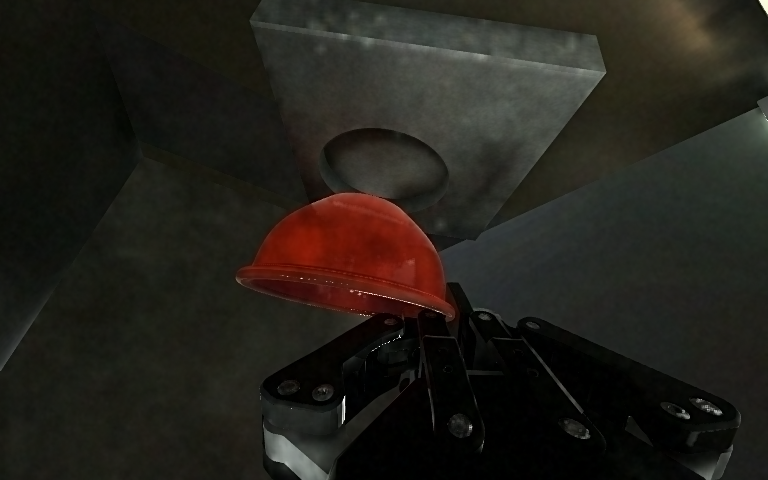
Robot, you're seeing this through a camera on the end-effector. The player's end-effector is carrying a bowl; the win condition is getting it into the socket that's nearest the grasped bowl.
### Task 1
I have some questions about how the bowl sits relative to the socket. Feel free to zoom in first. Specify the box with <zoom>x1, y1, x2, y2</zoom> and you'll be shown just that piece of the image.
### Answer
<zoom>230, 90, 490, 350</zoom>
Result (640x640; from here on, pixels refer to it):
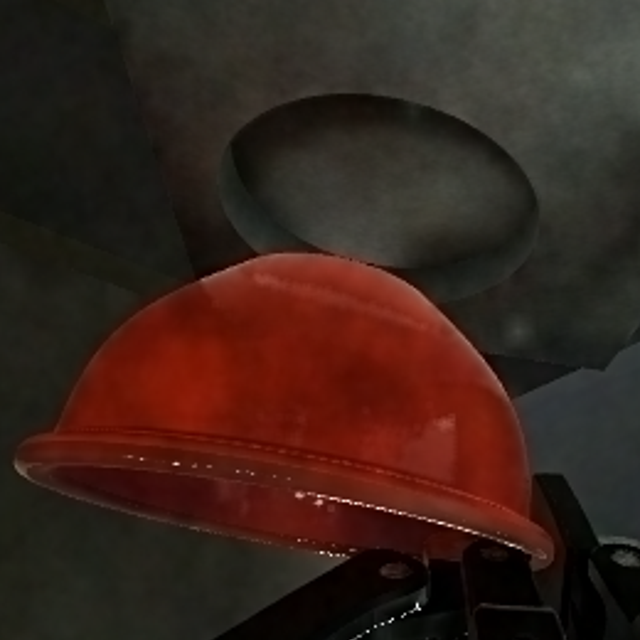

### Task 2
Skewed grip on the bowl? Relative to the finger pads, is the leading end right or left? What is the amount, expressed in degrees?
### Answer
7 deg right

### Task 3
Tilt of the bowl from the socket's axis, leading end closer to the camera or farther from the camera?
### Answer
Closer

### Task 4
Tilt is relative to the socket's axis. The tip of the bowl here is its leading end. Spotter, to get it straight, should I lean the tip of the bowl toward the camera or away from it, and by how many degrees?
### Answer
Away from the camera, 7°

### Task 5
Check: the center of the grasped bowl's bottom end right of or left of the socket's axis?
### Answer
Left

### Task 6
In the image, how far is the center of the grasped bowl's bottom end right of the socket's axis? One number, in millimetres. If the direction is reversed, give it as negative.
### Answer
-6

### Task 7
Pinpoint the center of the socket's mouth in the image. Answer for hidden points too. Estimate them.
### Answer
[376, 219]

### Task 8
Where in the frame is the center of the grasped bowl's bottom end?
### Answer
[333, 301]

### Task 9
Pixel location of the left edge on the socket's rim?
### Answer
[217, 186]

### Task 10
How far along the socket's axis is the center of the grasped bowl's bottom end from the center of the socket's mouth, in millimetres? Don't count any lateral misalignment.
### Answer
25 mm

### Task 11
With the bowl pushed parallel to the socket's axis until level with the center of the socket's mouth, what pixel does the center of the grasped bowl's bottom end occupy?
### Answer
[351, 216]

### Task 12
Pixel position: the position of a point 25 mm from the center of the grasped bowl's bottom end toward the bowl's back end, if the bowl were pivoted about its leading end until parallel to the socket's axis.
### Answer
[313, 398]
